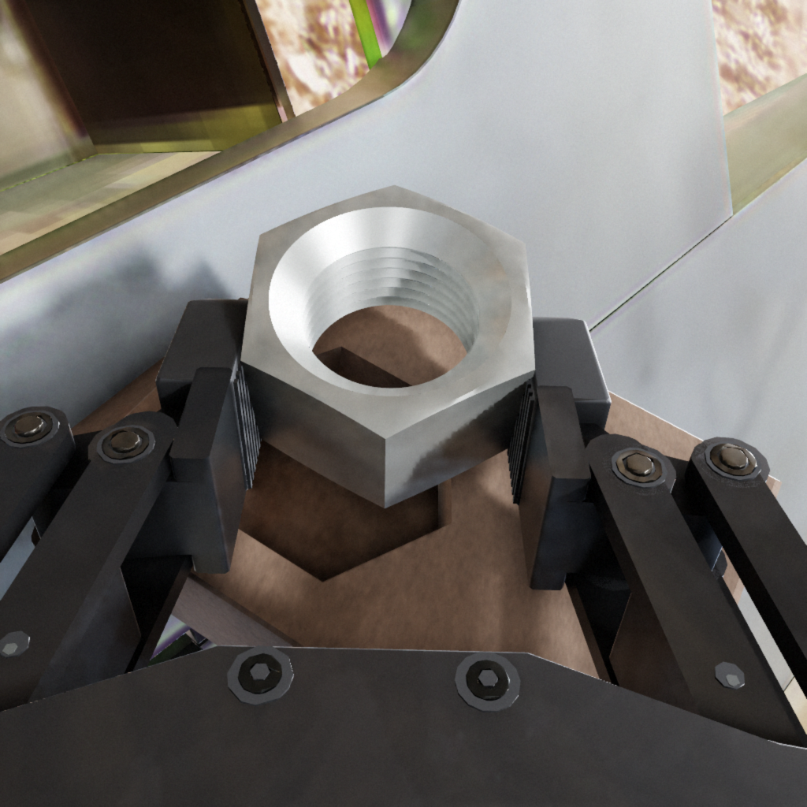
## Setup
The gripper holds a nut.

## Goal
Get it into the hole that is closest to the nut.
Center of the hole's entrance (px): (332, 452)
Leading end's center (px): (389, 383)
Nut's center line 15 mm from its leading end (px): (390, 315)
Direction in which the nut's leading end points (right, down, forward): [-0.02, 0.53, 0.85]
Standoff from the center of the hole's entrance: 0.0092 m
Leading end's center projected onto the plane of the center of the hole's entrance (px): (382, 421)
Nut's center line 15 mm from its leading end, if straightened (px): (402, 310)

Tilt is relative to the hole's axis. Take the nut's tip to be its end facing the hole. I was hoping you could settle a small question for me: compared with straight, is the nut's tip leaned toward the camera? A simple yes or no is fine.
No

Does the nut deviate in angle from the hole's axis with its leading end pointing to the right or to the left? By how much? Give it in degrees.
Right, 5 degrees

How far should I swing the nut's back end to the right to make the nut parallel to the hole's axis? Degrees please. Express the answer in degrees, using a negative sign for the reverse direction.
5

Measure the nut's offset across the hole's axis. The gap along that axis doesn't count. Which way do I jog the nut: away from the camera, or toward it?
toward

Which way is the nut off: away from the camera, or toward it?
away
